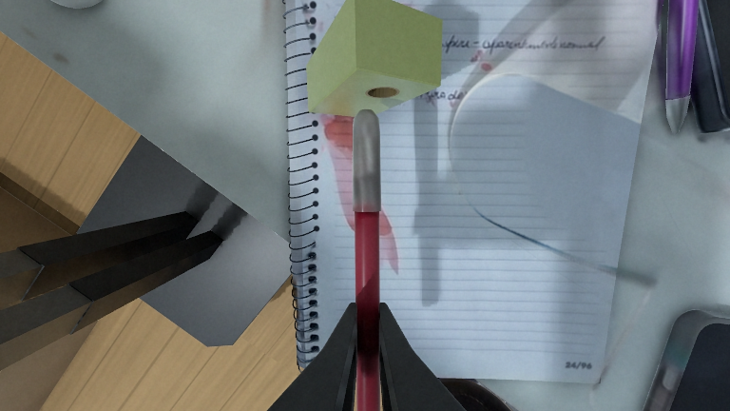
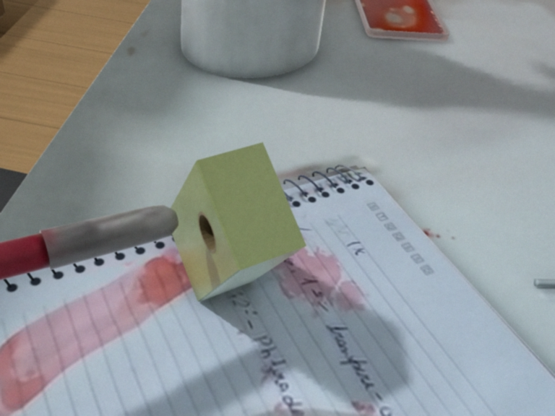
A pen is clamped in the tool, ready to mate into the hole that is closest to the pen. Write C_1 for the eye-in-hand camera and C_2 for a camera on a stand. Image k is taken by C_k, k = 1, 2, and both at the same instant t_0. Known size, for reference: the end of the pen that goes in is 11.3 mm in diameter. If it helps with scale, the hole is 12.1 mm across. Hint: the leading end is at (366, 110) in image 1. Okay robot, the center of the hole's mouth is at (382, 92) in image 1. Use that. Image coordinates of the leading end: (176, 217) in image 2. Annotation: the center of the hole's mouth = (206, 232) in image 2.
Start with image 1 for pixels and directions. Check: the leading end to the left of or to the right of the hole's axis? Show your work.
Leading end at (366, 110), hole at (382, 92)
Gap along the axis ≈ 7.6 mm
Pushed straight in, it lands at (365, 90)
Its miss has a component of 16.5 px to the left
Scale that way ≈ 2.47 px/mm
Offset = 16.5 / 2.47 = 6.7 mm
Answer: left

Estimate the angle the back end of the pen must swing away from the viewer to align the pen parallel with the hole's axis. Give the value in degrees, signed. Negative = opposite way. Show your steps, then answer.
Leading end at (366, 110)
50 mm back along its center line: (367, 233)
If it were straight, that would be at (368, 231)
The difference has a component of 2.5 px toward the viewer
At about 0.61 px/mm, that's 2.5 / 0.61 = 4.1 mm
Its back end leans asin(4.1 / 50) = 5° that way, so its leading end points away from the viewer
Answer: +5

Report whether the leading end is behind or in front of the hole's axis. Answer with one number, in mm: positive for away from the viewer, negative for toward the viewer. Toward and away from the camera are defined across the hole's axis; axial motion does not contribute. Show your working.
Image 1: leading end at (366, 110), hole at (382, 92)
Image 2: leading end at (176, 217), hole at (206, 232)
Let g be the gap along the axis, d the offset away from image 1's camera, and s the offset to the right in image 1
s ≈ -6.7 mm
In image 1 it looks 6.1 mm out along the axis: 0.95 g + 0.3 d + 0.01 s = 6.1
In image 2 it looks -7.6 mm across the axis (down is positive): 0.65 d + 0.76 s = -7.6
Solving: g = 7.7 mm, d = -3.9 mm
Answer: -3.9

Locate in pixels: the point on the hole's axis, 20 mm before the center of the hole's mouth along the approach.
(382, 142)

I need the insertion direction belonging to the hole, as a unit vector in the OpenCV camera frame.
[-0.02, -0.99, -0.14]

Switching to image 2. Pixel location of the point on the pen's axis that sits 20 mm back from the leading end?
(115, 232)

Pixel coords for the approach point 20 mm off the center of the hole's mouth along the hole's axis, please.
(147, 252)

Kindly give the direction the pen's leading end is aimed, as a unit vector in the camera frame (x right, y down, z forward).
[0.86, -0.22, 0.46]

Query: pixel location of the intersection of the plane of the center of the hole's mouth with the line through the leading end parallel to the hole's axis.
(198, 211)

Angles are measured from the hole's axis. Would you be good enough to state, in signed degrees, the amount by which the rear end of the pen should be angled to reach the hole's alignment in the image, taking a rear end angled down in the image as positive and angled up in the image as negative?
+3°

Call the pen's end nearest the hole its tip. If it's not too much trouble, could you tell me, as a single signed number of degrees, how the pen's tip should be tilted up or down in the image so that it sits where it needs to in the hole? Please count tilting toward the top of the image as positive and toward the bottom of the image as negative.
+3°

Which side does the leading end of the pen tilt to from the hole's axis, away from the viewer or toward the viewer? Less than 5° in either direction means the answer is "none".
none

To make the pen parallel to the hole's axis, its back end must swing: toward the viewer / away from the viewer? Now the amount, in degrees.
3° away
